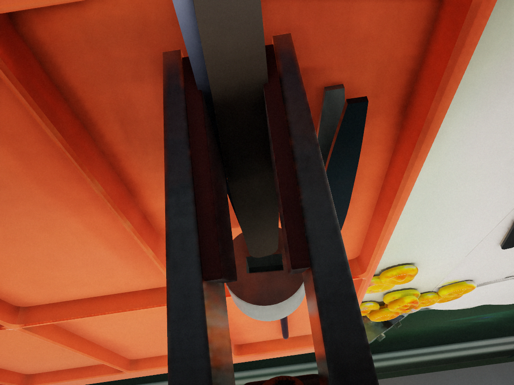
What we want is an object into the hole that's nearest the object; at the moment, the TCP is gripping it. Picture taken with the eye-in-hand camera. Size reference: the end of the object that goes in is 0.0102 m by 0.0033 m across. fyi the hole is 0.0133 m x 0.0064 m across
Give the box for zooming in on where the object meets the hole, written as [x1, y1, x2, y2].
[220, 180, 320, 280]
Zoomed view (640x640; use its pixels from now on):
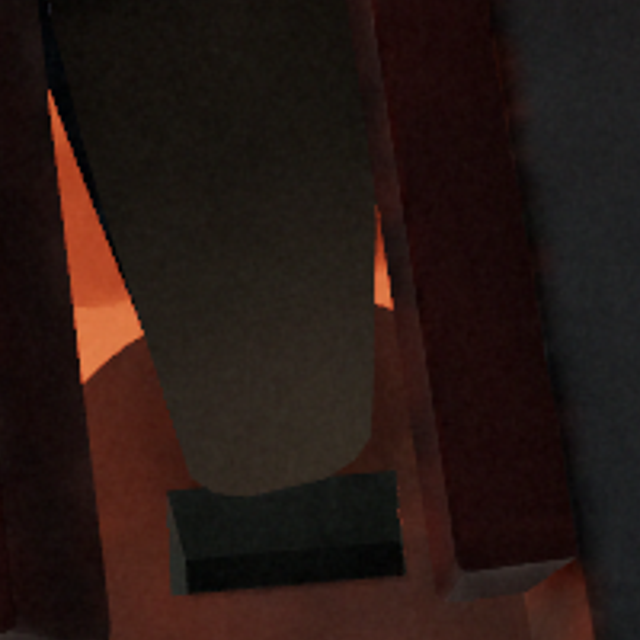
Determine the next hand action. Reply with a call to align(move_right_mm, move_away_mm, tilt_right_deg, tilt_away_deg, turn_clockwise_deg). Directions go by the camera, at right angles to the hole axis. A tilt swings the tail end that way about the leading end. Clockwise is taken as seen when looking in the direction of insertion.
align(-0.5, 0.1, 0, 0, 9)
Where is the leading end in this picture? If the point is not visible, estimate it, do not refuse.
[279, 460]
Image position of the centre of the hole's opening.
[284, 532]
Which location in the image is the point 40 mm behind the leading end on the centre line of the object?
[199, 41]
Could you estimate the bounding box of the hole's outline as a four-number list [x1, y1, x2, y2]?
[166, 469, 406, 595]
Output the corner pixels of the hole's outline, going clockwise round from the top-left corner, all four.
[166, 490], [395, 469], [406, 575], [171, 595]
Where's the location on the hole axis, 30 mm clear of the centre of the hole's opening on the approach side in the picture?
[238, 283]
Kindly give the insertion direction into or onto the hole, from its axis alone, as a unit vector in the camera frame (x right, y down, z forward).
[0.09, 0.54, 0.84]
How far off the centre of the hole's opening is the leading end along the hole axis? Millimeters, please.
9.8 mm
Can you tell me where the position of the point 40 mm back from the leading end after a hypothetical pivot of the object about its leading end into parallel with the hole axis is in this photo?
[206, 47]
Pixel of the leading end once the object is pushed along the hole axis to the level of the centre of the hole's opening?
[292, 531]
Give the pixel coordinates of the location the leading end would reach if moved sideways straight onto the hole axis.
[271, 460]
